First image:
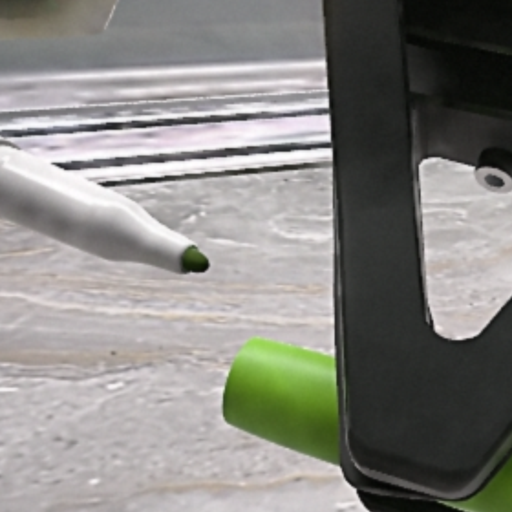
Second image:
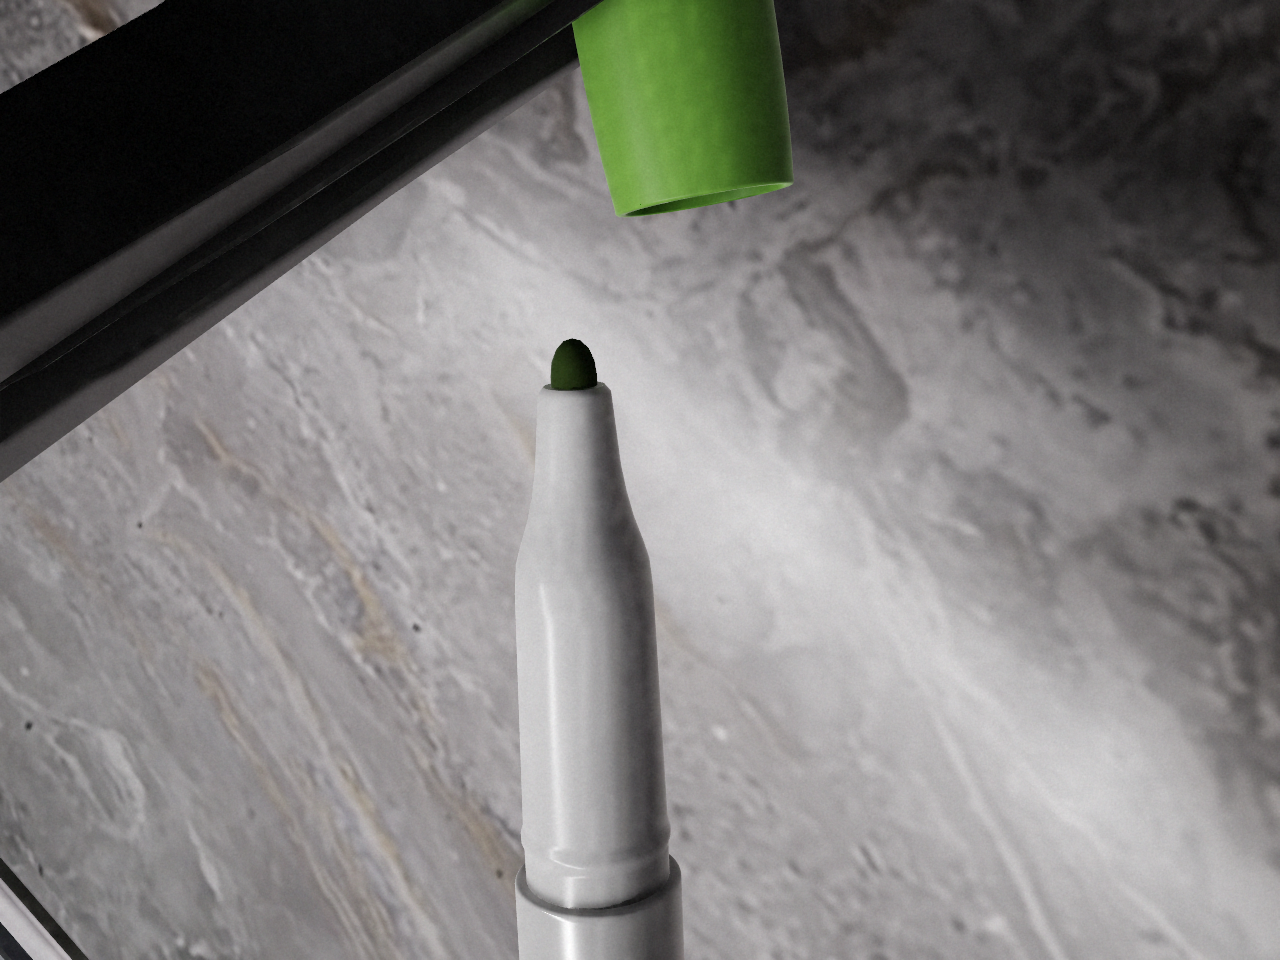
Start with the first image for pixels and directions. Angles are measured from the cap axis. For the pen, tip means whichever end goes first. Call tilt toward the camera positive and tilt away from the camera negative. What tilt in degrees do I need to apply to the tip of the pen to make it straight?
-9°

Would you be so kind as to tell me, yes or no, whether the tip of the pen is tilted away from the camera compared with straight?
No

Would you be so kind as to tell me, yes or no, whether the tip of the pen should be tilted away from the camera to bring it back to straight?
Yes

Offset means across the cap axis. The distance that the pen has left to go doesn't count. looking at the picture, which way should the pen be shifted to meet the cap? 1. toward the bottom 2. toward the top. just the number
1

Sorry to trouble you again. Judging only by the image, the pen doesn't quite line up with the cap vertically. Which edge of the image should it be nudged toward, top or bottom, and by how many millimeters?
Bottom, 11.4 mm

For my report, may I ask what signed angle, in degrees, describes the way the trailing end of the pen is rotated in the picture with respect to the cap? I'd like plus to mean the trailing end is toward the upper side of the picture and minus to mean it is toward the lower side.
+5°

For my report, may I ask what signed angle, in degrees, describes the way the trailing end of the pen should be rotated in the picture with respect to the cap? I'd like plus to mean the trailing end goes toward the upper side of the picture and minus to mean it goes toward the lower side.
-5°

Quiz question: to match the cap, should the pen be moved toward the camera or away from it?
Away from it

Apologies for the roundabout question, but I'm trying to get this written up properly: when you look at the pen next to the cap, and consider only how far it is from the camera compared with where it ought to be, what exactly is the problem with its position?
It's too close to the camera

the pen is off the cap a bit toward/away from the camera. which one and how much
toward, 4.2 mm
